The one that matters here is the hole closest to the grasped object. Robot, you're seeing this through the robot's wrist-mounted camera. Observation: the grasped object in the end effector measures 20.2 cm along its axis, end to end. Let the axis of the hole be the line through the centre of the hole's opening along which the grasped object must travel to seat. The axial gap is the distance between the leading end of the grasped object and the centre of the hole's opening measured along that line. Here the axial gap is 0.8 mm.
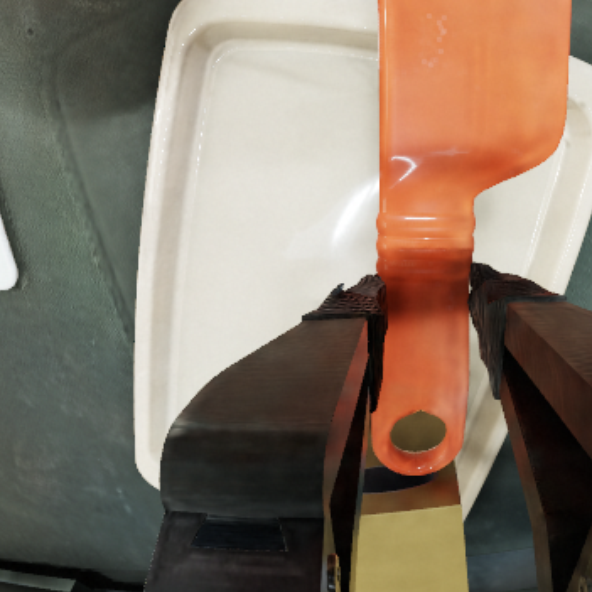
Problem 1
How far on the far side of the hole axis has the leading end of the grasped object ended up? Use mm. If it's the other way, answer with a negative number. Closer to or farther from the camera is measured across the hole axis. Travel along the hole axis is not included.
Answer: 0.9

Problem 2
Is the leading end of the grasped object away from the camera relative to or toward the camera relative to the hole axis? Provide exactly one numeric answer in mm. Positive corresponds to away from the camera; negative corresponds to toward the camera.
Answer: 0.9

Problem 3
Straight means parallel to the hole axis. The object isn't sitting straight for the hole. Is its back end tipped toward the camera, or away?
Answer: Toward

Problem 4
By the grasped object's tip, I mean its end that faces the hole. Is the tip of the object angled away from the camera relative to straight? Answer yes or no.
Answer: yes

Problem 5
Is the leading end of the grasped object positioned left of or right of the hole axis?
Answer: right

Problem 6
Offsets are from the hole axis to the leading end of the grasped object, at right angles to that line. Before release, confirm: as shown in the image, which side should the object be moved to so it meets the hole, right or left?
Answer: Left

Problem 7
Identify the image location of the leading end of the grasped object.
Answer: (414, 469)

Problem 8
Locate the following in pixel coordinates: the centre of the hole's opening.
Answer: (384, 478)

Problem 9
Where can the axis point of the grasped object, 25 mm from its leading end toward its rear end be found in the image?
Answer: (420, 403)

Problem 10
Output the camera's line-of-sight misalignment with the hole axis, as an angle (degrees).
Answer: 47

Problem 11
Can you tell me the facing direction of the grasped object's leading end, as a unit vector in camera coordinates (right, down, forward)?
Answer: [-0.01, 0.91, 0.42]

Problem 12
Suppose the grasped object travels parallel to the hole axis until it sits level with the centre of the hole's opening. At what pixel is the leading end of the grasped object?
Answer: (414, 471)

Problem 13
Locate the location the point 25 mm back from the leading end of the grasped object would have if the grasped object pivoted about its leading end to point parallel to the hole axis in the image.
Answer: (403, 401)
